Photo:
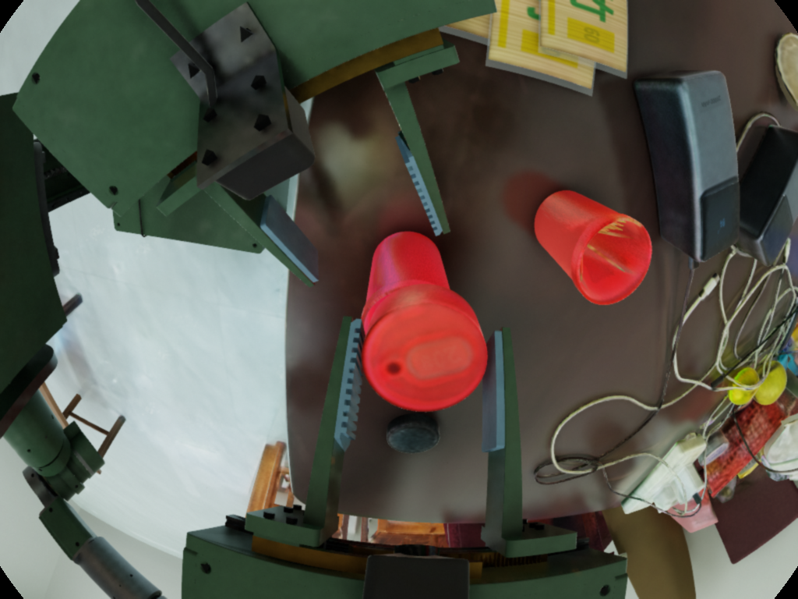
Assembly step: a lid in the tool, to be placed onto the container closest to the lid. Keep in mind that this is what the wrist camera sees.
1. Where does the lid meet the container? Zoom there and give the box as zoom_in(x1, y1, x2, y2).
zoom_in(270, 210, 470, 410)
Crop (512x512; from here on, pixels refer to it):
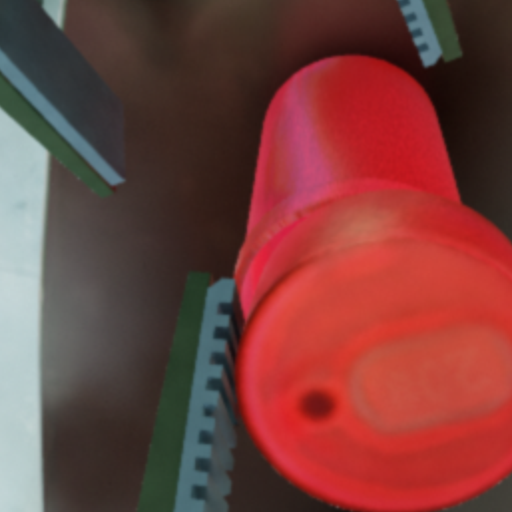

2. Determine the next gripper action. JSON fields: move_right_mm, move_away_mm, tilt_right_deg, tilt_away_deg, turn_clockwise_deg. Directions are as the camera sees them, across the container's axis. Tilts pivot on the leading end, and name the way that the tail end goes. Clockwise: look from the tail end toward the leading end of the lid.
{"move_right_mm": -5.9, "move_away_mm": -0.2, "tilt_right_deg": 3, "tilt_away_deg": 12, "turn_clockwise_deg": 0}

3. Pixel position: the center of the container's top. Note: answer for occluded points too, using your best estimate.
(361, 311)

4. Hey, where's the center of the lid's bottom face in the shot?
(395, 327)

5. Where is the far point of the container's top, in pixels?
(370, 407)

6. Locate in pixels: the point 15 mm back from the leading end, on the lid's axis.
(395, 367)

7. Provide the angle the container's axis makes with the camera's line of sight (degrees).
36

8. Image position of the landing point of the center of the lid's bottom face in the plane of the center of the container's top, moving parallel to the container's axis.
(393, 309)
